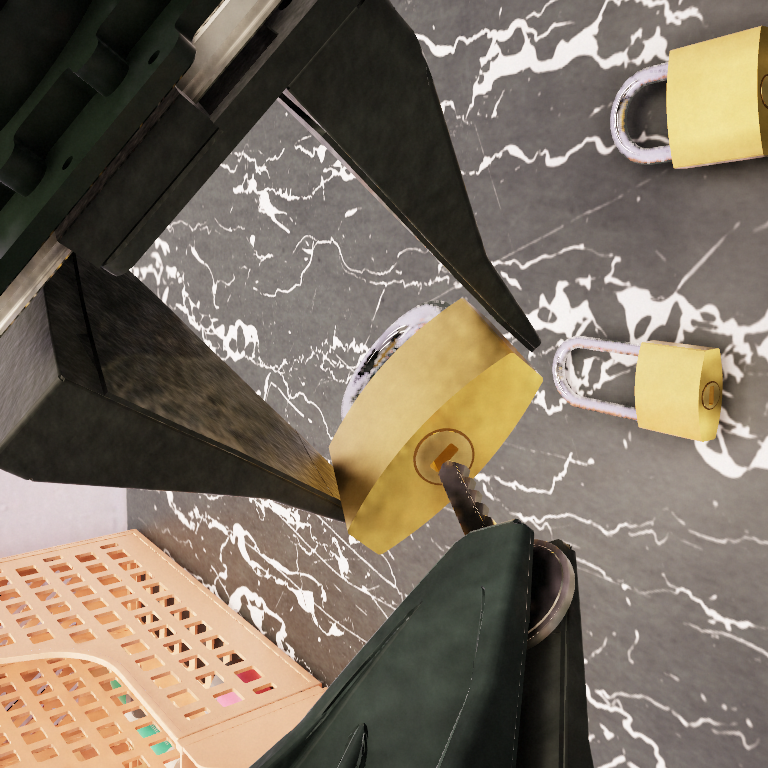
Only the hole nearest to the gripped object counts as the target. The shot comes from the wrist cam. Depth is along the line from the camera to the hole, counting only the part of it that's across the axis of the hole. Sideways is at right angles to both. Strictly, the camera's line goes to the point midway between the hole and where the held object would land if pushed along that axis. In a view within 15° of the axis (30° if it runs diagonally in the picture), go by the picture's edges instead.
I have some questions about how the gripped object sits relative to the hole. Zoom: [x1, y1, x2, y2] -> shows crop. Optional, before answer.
[360, 410, 550, 600]
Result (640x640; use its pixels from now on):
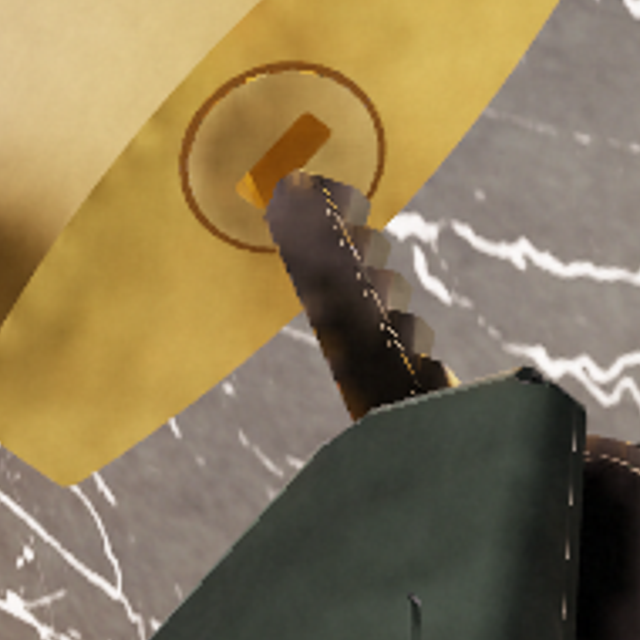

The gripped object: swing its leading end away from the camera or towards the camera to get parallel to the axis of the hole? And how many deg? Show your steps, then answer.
If it were straight, the gripped object would be seen about 29° from end-on
It's seen about 40° from end-on
Its rear end leans 40 - 29 = 11° away from the camera, so its leading end points towards the camera
Answer: Away, 11°

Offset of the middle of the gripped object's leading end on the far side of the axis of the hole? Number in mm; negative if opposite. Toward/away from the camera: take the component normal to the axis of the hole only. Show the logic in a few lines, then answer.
Leading end at (291, 185), hole at (283, 160)
Gap along the axis ≈ 10.8 mm
Pushed straight in, it lands at (248, 102)
Its miss has a component of 68.3 px towards the camera
Scale that way ≈ 15.86 px/mm
Offset = 68.3 / 15.86 = 4.3 mm
Answer: -4.3

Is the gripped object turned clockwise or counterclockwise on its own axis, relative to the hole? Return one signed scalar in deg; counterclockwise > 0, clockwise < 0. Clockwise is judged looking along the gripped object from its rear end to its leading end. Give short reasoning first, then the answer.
Across its leading end, its midline runs from (265, 205) to (318, 165)
Matched to the hole, that would run from (269, 208) to (314, 163)
So it's rolled about 10° clockwise
Answer: -10

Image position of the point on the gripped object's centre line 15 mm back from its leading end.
(378, 367)

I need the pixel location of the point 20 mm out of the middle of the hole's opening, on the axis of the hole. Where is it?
(373, 329)

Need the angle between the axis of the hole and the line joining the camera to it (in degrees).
28°

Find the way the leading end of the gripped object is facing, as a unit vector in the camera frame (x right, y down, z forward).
[-0.22, -0.51, 0.84]
